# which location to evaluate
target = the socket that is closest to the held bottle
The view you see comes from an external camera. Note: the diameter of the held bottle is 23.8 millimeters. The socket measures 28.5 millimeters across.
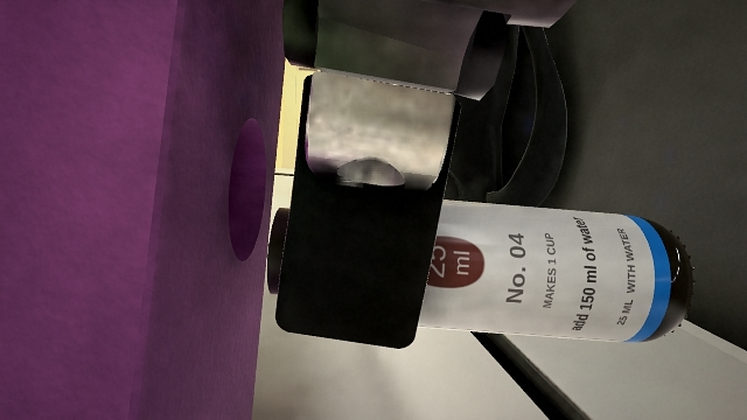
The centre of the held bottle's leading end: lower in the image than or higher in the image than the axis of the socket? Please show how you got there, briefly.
Leading end at [276, 250], socket at [250, 190]
Gap along the axis ≈ 7.5 mm
Pushed straight in, it lands at [236, 247]
Its miss has a component of 57.9 px down in the image
Scale that way ≈ 5.18 px/mm
Offset = 57.9 / 5.18 = 11.2 mm
Final answer: Lower
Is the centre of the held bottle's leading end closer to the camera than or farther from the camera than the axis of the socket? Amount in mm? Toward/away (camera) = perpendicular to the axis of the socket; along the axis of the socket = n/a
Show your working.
Leading end at [276, 250], socket at [250, 190]
Gap along the axis ≈ 7.5 mm
Pushed straight in, it lands at [236, 247]
Its miss has a component of 9.0 px closer to the camera
Scale that way ≈ 1.35 px/mm
Offset = 9.0 / 1.35 = 6.7 mm
Final answer: Closer, 6.7 mm
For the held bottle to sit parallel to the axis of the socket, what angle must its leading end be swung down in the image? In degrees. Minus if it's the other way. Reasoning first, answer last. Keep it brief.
Leading end at [276, 250]
50 mm back along its center line: [542, 271]
If it were straight, that would be at [541, 269]
The difference has a component of 1.3 px down in the image
At about 5.29 px/mm, that's 1.3 / 5.29 = 0.2 mm
Its back end leans asin(0.2 / 50) = 0° that way
Final answer: 0
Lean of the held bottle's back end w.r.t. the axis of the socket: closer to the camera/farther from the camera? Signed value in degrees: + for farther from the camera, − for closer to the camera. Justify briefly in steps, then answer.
Leading end at [276, 250]
50 mm back along its center line: [542, 271]
If it were straight, that would be at [541, 269]
The difference has a component of 1.1 px closer to the camera
At about 2.34 px/mm, that's 1.1 / 2.34 = 0.5 mm
Its back end leans asin(0.5 / 50) = 1° that way, so its leading end points farther from the camera
Final answer: -1
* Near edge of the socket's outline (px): [229, 183]
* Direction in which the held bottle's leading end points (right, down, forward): [-1.00, -0.08, -0.03]
